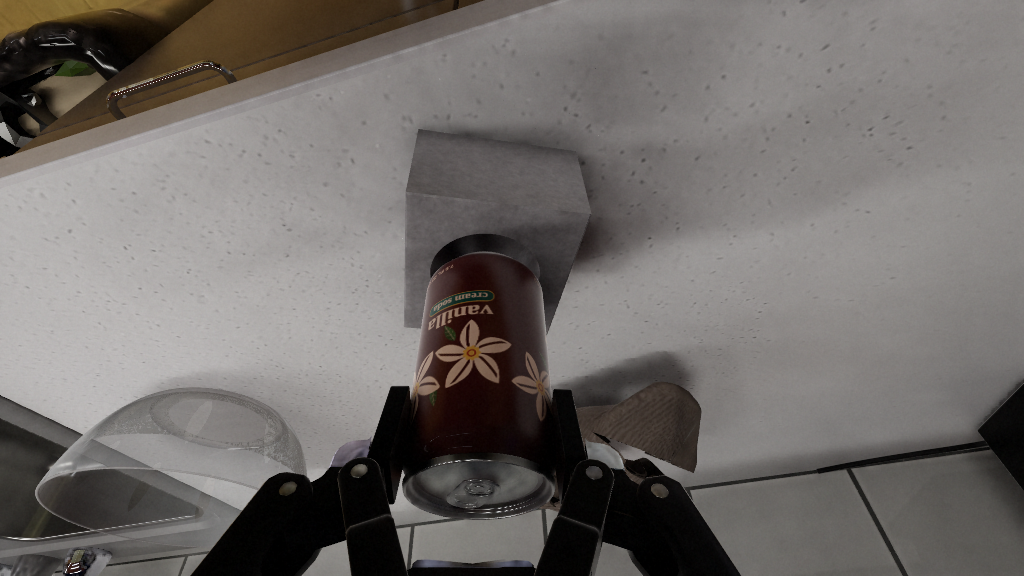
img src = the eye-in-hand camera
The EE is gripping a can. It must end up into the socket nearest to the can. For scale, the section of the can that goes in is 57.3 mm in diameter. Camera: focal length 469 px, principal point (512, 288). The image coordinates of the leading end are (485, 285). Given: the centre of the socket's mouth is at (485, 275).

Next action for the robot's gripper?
Move the can 4 mm further from the camera. Then slide it straight in.
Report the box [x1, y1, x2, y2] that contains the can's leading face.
[438, 249, 531, 315]
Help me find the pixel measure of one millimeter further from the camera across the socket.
1.3
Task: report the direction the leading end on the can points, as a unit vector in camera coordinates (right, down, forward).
[-0.02, -0.71, 0.70]
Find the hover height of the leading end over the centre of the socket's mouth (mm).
11
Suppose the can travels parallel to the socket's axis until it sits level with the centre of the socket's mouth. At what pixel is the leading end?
(485, 269)
